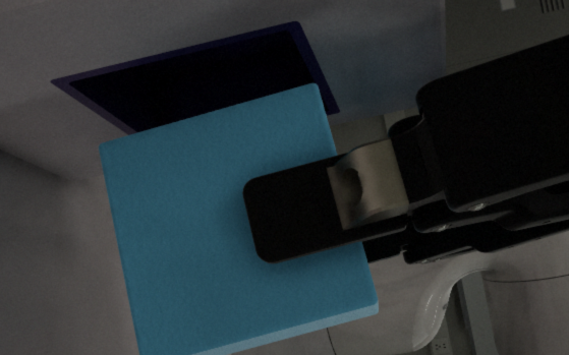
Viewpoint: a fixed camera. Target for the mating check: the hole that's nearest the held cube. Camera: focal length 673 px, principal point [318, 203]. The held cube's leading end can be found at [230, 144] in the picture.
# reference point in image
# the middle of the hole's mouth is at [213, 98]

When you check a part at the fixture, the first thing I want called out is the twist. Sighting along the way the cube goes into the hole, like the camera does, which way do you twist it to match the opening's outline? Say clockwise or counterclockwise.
counterclockwise
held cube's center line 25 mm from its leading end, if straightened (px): [240, 222]
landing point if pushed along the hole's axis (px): [224, 101]
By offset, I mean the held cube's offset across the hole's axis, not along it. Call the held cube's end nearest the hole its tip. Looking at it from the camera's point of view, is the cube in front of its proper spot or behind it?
behind
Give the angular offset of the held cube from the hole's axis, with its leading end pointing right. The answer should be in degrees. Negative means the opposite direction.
-6
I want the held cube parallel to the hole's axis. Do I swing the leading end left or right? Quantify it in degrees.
6° right
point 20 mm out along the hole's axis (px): [221, 160]
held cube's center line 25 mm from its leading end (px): [249, 221]
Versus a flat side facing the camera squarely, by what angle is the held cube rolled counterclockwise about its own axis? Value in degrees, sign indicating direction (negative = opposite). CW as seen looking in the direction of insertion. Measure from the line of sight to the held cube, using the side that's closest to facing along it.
8
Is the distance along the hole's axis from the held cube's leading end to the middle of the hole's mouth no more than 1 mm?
no
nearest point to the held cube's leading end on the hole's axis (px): [219, 141]
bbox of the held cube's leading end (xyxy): [95, 79, 332, 192]
